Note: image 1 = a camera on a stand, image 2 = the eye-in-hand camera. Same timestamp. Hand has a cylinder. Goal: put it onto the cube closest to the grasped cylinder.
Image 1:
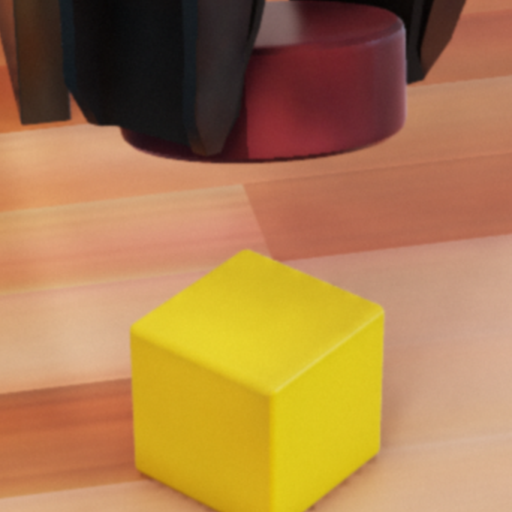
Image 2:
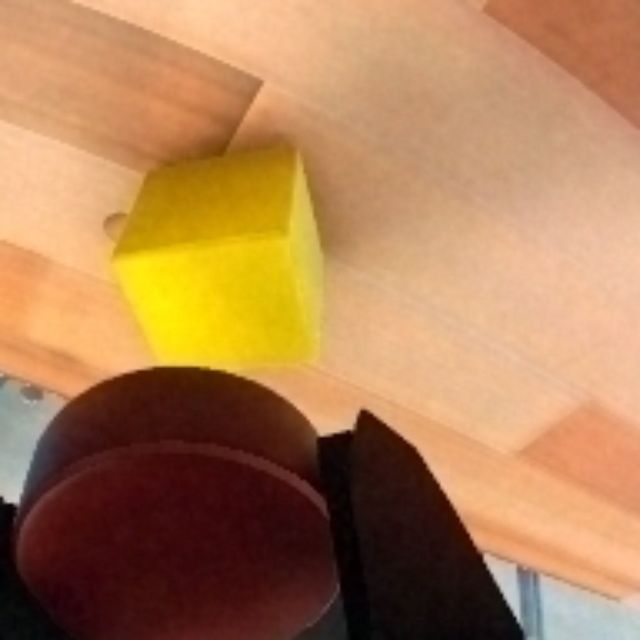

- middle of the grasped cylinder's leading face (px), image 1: [262, 134]
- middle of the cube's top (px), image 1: [256, 314]
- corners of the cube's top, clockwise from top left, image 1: [125, 324], [244, 244], [387, 305], [269, 391]
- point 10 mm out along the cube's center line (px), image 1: [256, 261]
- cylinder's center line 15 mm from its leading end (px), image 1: [259, 33]
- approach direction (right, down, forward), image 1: [0.05, 0.81, 0.58]
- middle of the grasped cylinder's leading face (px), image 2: [182, 488]
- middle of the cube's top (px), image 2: [217, 313]
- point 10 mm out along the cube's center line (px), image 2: [208, 356]
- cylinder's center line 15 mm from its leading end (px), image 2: [178, 570]
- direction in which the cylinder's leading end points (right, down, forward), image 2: [-0.03, -0.64, 0.77]
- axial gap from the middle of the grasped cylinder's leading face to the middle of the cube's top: 33.5 mm
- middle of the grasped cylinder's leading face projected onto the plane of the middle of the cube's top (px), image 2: [216, 322]
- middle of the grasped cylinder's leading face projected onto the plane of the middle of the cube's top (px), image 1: [263, 321]

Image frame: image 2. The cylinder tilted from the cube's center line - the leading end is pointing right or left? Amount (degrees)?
left, 6 degrees

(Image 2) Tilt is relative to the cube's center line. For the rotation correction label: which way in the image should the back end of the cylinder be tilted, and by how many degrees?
Left, 6°

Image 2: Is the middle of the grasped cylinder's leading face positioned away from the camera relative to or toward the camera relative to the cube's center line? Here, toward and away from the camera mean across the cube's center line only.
away

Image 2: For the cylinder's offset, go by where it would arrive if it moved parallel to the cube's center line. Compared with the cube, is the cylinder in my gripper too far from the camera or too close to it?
It's too far from the camera.

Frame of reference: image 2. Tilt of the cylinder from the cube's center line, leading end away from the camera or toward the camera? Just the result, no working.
away
